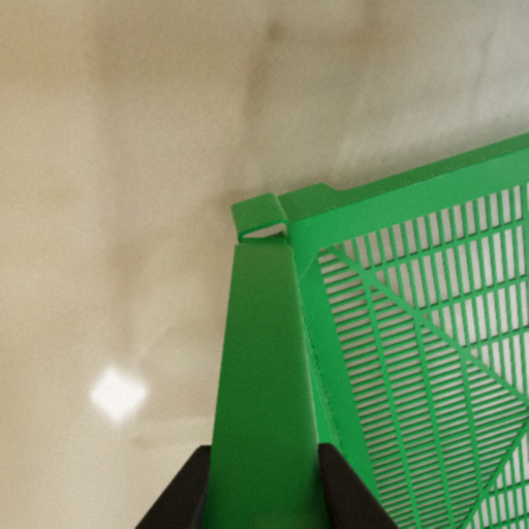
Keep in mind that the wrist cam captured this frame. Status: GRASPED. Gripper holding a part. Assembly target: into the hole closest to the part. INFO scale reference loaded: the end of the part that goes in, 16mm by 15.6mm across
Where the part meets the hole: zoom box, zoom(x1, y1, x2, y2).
zoom(180, 160, 350, 330)
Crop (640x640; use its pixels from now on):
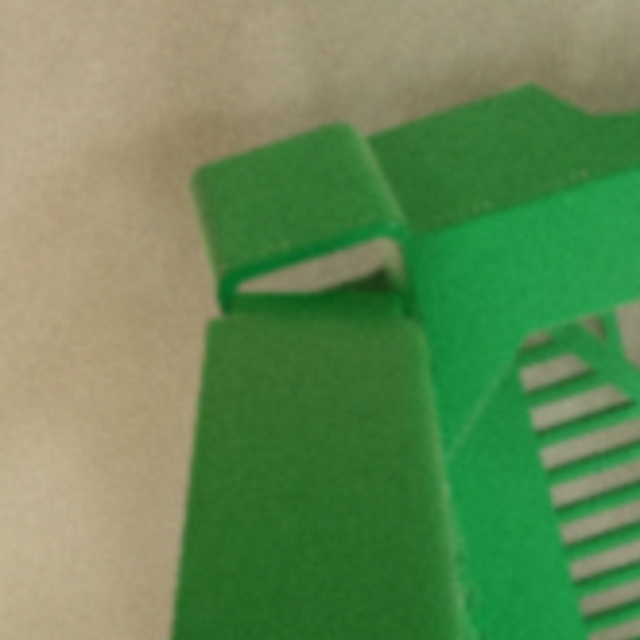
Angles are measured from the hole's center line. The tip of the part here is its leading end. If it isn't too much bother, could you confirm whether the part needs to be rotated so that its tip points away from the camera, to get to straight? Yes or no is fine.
No
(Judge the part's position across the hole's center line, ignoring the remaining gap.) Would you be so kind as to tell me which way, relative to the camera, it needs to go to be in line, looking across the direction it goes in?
Toward the camera
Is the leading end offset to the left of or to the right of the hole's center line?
Left
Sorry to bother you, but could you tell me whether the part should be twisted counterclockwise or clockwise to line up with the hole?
Counterclockwise
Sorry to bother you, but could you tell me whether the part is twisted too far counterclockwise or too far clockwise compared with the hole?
Clockwise
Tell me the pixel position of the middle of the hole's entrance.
(335, 334)
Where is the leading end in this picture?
(318, 370)
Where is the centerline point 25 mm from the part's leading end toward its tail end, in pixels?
(319, 484)
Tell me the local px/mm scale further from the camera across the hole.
9.5
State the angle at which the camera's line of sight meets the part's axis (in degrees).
21.8
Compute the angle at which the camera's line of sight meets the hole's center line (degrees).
27.7
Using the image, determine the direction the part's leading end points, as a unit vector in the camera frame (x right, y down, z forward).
[0.00, -0.38, 0.92]
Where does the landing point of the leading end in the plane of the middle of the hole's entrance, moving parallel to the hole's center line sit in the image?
(314, 358)
